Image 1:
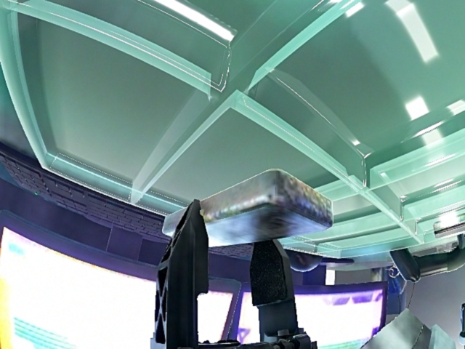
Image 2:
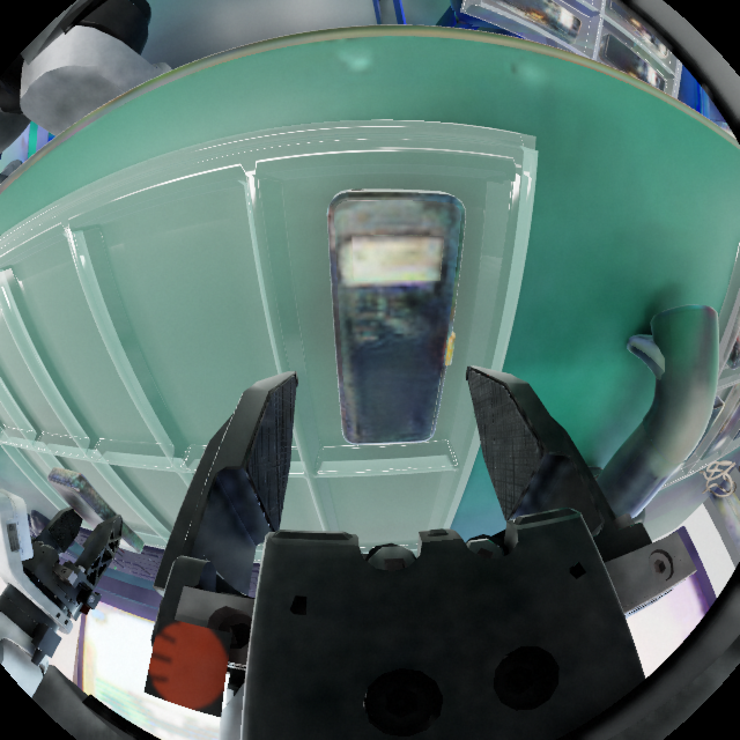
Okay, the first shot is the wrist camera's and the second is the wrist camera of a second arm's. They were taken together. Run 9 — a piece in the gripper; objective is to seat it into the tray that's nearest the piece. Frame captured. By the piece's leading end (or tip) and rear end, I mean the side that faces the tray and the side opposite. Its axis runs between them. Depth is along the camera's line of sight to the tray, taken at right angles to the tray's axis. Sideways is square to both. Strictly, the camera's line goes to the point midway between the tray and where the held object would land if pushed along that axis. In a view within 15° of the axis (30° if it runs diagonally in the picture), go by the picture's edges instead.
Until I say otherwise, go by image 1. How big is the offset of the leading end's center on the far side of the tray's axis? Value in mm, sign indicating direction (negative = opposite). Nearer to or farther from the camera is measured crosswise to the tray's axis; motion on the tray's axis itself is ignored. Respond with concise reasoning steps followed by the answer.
Image 1: leading end at x=230, y=211, tray at x=217, y=201
Image 2: leading end at x=101, y=508, tray at x=106, y=507
Let g be the gap along the axis, d the offset away from image 1's camera, and s the offset to the right in image 1
s ≈ 9.5 mm
In image 1 it looks 4.3 mm out along the axis: 0.94 g + 0.33 d - 0.01 s = 4.3
In image 2 it looks -4.3 mm across the axis (right is positive): 0.98 d + 0.21 s = -4.3
Solving: g = 6.9 mm, d = -6.4 mm
Answer: -6.4
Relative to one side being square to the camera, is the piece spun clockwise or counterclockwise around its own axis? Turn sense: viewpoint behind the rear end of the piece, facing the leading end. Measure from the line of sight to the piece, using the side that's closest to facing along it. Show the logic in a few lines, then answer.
Across its leading end, its midline runs from x=199, y=199 to x=257, y=220
Square to the camera, that would run from x=195, y=205 to x=266, y=215
So it's rolled about 35° clockwise
Answer: clockwise
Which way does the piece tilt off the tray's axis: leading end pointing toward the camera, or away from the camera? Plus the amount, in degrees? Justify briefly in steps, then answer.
If it were straight, the piece would be seen about 72° from end-on
It's seen about 71° from end-on
Its rear end leans 72 - 71 = 1° toward the camera, so its leading end points away from the camera
Answer: away, 1°
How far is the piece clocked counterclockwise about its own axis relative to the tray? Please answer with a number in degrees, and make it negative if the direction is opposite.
-2
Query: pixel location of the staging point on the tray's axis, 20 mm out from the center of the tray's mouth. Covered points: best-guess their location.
x=212, y=231
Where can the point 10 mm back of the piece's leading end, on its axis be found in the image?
x=228, y=226
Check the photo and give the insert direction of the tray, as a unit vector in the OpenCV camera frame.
[0.13, -0.88, 0.46]
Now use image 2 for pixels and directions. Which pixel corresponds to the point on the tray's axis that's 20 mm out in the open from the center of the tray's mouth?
x=98, y=524
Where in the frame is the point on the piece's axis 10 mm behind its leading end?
x=96, y=517
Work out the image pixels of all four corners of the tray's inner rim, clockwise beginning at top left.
x=37, y=451, x=90, y=461, x=173, y=549, x=118, y=536
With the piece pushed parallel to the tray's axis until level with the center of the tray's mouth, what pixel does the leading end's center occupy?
x=103, y=502
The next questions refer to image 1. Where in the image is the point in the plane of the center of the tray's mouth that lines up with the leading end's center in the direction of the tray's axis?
x=232, y=200
